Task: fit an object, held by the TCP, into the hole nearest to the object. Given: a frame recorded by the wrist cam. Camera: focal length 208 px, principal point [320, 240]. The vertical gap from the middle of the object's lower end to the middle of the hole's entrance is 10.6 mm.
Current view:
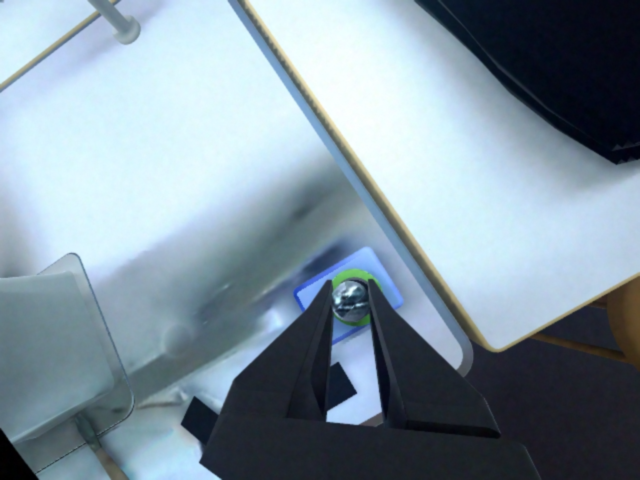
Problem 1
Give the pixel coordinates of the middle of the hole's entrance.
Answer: [354, 297]
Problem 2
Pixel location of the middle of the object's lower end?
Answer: [350, 299]
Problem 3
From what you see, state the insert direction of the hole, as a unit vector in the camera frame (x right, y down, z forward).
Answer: [0.13, 0.10, 0.99]
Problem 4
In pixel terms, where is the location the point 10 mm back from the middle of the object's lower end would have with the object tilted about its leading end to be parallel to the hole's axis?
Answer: [350, 302]
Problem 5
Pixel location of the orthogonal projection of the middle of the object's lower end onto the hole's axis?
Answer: [355, 300]
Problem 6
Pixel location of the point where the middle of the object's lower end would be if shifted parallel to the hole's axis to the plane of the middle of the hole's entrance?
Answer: [350, 296]
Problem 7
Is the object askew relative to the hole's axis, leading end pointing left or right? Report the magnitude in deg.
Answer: 2° right
